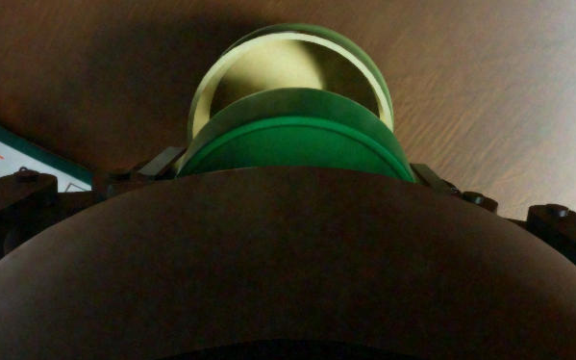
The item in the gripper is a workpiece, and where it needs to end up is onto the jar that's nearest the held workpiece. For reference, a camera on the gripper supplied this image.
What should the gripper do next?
Tilt the workpiece's back end 2.4 degrees left and 9.1 degrees toward the top of the picture, pivoting on its leading end. Shift the workpiece 2.3 mm left and 17.0 mm toward the top of the picture. Then push it straight on.
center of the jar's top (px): (289, 139)
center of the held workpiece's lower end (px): (296, 201)
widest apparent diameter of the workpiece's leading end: 236 px
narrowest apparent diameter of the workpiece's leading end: 209 px
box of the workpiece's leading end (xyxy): [178, 87, 413, 297]
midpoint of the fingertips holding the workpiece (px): (296, 185)
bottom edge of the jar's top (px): (291, 236)
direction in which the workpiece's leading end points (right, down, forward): [-0.03, -0.39, 0.92]
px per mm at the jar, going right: 3.4
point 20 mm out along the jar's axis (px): (284, 154)
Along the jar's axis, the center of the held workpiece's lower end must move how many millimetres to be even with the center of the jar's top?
Hard to tell when looking along the axis: roughly 0 to 15 mm. A side view would help.
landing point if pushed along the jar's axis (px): (297, 193)
